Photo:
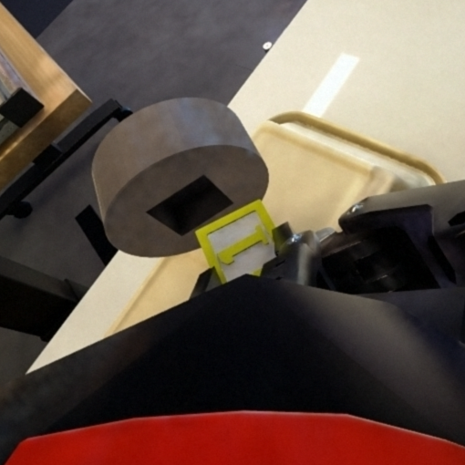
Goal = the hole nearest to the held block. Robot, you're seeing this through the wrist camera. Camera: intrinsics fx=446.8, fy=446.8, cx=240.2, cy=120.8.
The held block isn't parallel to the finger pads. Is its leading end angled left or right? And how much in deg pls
0 degrees

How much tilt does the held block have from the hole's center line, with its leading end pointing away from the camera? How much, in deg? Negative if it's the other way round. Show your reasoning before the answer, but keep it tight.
If it were straight, the held block would be seen about 62° from end-on
It's seen about 64° from end-on
Its tail end leans 64 - 62 = 2° away from the camera, so its leading end points towards the camera
Final answer: -2

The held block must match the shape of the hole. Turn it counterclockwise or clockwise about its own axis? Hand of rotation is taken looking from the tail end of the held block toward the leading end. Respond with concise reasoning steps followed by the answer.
Across its leading end, its midline runs from (204, 246) to (264, 215)
Matched to the hole, that would run from (206, 249) to (263, 212)
So it's rolled about 13° clockwise
Final answer: counterclockwise

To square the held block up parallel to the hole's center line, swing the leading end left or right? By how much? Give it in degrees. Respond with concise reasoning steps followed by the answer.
Leading end at (234, 230)
20 mm back along its center line: (254, 272)
If it were straight, that would be at (253, 272)
The difference has a component of 1.0 px right
At about 2.53 px/mm, that's 1.0 / 2.53 = 0.4 mm
Its tail end leans asin(0.4 / 20) = 1° that way, so its leading end points left
Final answer: 1 degree right

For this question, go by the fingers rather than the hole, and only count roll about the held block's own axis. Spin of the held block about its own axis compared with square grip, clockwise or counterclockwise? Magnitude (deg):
10 degrees clockwise

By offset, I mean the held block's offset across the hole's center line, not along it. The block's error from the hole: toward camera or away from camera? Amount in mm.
Toward camera, 9.7 mm.

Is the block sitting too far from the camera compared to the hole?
No
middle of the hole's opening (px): (192, 207)
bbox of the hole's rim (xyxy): [145, 174, 234, 236]
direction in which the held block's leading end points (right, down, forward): [-0.41, -0.67, 0.62]
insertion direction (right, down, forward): [-0.38, -0.66, 0.65]
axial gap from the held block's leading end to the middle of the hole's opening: 26.0 mm
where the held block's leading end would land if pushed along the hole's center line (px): (213, 184)
